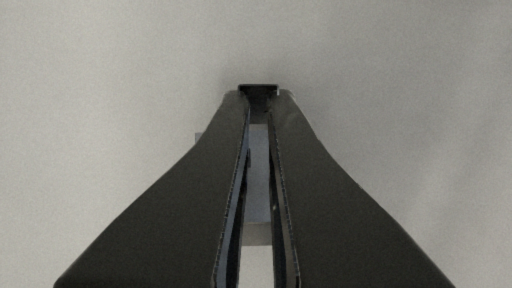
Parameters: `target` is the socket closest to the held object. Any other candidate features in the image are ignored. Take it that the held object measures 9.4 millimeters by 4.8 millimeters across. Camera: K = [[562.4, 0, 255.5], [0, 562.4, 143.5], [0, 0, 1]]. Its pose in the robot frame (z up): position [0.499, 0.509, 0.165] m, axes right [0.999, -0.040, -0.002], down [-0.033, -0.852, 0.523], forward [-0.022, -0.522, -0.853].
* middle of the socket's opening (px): (231, 158)
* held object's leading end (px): (259, 131)
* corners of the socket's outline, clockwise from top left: (212, 148), (250, 147), (250, 167), (211, 168)
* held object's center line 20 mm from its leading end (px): (258, 95)
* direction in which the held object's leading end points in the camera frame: [0.02, 0.38, 0.92]
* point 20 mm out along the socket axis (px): (225, 120)
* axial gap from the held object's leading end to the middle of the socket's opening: 19.6 mm
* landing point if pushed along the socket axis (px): (261, 167)
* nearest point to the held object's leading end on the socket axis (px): (225, 121)
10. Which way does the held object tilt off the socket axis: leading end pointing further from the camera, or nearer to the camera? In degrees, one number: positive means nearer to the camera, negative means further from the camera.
-8.5
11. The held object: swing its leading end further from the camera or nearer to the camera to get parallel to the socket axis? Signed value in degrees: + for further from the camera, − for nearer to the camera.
-8.5
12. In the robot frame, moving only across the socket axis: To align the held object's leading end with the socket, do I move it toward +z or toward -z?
-z
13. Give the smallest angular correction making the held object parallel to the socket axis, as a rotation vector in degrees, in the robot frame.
[-8, 0, 1]
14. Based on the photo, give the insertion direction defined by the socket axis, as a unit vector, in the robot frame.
[0.00, -0.89, -0.46]
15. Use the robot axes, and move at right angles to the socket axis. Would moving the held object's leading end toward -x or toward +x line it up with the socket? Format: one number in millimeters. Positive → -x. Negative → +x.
+8.9
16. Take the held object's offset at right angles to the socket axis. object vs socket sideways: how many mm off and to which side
8.6 mm, right
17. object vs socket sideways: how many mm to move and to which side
8.6 mm, left
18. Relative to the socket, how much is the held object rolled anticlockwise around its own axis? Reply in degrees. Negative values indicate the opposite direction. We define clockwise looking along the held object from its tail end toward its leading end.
-1.5
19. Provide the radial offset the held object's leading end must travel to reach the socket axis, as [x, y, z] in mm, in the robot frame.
[-8.9, 1.6, -3.0]
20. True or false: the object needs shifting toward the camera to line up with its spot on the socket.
False
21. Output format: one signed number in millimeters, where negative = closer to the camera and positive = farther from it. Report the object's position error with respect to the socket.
-4.1
